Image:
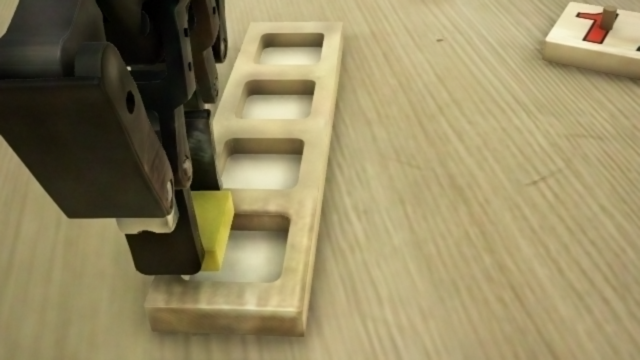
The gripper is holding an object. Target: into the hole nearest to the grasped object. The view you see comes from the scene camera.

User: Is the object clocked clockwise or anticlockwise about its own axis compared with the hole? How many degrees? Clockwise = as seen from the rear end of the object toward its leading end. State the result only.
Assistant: 2.1 degrees anticlockwise
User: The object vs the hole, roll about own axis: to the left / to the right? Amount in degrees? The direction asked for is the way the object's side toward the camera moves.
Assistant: 2.1 degrees right
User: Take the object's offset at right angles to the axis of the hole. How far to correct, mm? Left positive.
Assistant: -17 mm
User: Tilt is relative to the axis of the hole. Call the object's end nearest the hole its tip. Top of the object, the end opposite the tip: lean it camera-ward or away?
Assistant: Camera-ward
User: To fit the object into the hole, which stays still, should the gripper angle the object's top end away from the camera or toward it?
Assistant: Angle the top end 1.9 degrees toward the camera.
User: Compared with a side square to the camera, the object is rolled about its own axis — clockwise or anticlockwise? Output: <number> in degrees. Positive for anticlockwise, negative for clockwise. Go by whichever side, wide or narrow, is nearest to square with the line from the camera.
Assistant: -20.7
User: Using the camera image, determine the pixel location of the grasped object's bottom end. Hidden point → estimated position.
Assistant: (187, 241)
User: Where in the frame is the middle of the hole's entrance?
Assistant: (237, 245)
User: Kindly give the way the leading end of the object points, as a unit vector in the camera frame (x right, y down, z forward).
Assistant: [0.06, 0.80, 0.60]
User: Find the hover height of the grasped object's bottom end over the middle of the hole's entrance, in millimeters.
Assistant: 8
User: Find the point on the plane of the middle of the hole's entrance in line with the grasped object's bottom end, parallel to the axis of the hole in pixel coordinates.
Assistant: (191, 256)
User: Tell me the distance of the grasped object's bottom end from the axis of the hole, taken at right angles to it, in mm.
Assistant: 17
